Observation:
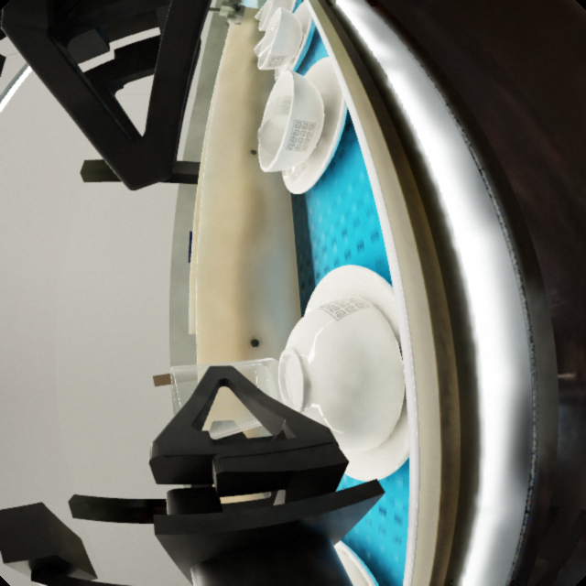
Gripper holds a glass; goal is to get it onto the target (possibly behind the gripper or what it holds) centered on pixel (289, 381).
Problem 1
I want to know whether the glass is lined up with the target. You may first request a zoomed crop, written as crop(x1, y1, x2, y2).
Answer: crop(140, 300, 330, 490)
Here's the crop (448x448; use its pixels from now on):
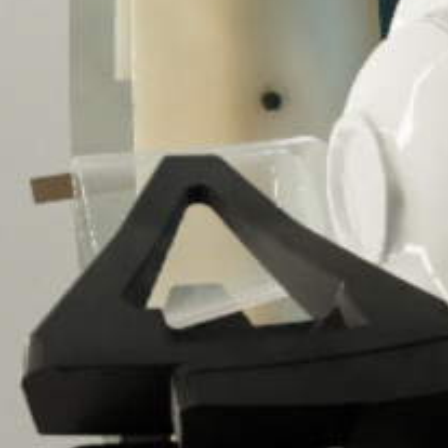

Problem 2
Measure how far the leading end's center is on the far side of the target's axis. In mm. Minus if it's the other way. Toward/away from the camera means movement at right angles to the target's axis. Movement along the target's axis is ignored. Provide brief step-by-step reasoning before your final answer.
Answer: Leading end at [327, 205], target at [352, 192]
Gap along the axis ≈ 6.9 mm
Pushed straight on, it lands at [351, 203]
Its miss has a component of 2.1 px further from the camera
Scale that way ≈ 1.21 px/mm
Offset = 2.1 / 1.21 = 1.7 mm
Answer: 1.7

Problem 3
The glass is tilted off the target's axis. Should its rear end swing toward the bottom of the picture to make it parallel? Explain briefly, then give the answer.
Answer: Leading end at [327, 205]
50 mm back along its center line: [152, 241]
If it were straight, that would be at [147, 218]
The difference has a component of 22.4 px toward the bottom of the picture
At about 3.83 px/mm, that's 22.4 / 3.83 = 5.8 mm
Its rear end leans asin(5.8 / 50) = 7° that way, so its leading end points toward the top of the picture
Answer: No

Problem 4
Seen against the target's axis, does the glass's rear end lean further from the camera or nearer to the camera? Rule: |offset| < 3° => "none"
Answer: Nearer
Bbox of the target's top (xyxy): [325, 113, 384, 271]
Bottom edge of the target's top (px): [361, 273]
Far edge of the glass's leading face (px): [301, 208]
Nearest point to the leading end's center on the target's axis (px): [328, 195]
